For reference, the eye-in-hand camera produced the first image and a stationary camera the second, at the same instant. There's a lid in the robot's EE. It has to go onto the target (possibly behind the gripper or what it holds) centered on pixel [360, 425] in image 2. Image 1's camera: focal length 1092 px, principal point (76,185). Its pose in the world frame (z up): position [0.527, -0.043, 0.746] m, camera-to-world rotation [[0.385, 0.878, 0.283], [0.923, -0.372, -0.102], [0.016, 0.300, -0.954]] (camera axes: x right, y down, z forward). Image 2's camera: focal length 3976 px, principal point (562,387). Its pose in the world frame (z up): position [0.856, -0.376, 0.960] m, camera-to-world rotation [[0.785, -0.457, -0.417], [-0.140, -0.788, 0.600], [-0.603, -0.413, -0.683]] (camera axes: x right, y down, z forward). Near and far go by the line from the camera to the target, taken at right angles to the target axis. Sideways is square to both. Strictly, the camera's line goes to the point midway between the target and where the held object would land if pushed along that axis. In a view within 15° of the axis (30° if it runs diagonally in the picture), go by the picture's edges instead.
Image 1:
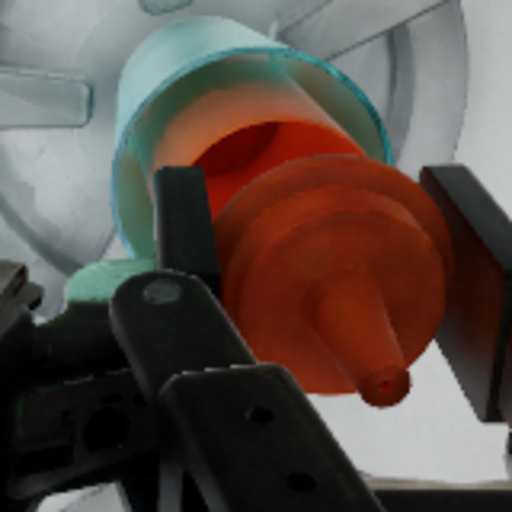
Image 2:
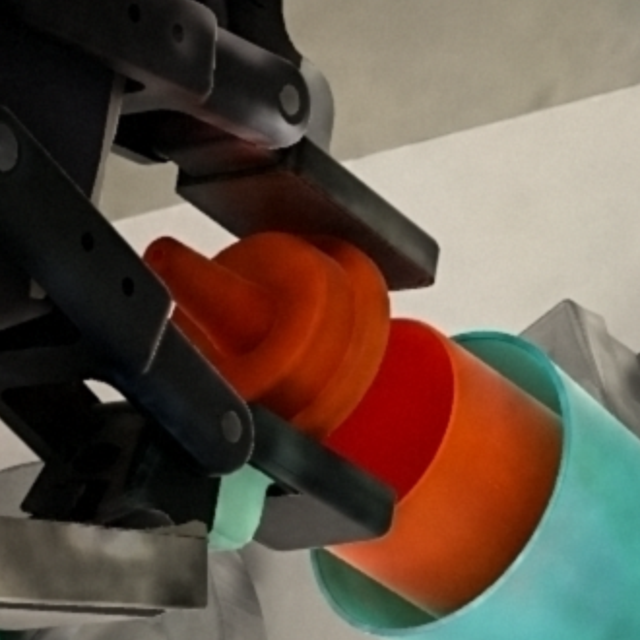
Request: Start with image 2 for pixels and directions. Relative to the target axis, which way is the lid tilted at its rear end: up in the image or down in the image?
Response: Up
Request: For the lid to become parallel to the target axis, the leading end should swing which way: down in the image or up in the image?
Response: Up
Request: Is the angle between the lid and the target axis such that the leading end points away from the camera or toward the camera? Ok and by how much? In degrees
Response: Away, 3.4 deg
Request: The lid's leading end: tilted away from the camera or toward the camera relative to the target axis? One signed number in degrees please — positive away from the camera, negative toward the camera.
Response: +3.4
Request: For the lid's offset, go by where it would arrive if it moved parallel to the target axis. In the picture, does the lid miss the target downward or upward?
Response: It misses upward in the picture.
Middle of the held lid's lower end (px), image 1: (322,270)
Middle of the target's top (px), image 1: (276,225)
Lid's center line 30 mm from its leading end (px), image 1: (386,387)
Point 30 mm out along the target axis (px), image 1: (320,303)
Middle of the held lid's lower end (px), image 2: (287,354)
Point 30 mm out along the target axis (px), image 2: (222,337)
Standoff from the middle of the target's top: 17.7 mm
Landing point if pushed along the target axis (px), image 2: (367,405)
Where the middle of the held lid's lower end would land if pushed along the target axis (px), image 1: (296,228)
